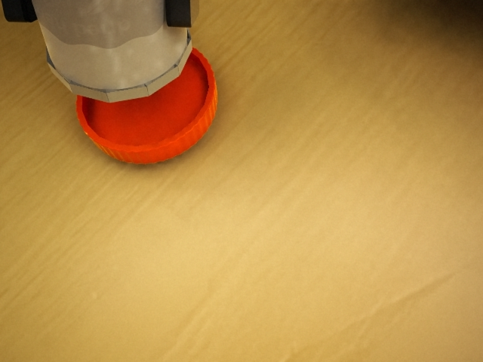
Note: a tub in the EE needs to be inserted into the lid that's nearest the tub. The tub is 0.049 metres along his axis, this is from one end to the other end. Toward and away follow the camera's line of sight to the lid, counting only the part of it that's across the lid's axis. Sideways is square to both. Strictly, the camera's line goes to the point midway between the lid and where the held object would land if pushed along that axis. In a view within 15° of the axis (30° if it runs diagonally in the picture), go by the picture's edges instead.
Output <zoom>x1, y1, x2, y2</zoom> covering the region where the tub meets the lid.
<zoom>0, 0, 260, 260</zoom>
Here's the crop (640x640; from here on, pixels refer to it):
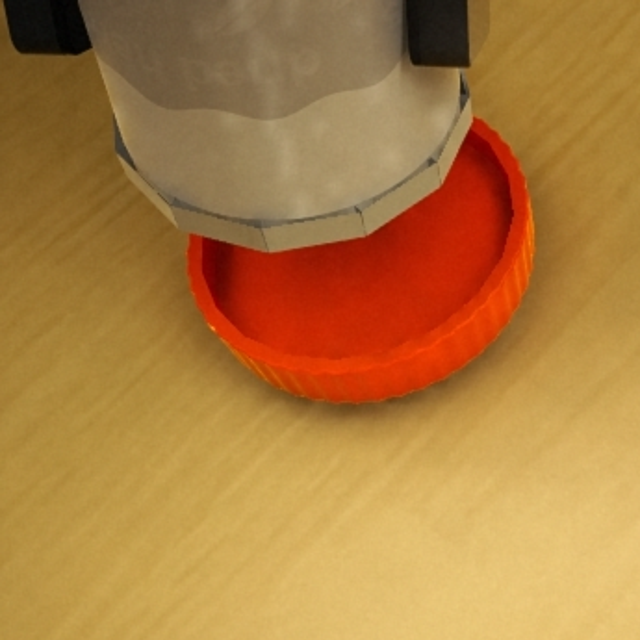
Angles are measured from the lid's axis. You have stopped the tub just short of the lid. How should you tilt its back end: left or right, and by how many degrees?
Left, 8°
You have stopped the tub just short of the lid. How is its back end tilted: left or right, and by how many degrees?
Right, 8°
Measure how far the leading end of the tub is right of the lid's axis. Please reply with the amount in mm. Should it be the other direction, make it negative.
-1.0
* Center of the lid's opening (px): (356,223)
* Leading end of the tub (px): (297,115)
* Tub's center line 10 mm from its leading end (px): (282,56)
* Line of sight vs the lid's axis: 42°
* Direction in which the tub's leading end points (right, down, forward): [-0.01, 0.50, 0.86]
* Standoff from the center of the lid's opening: 23.6 mm
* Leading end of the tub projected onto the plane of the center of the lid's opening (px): (350,227)
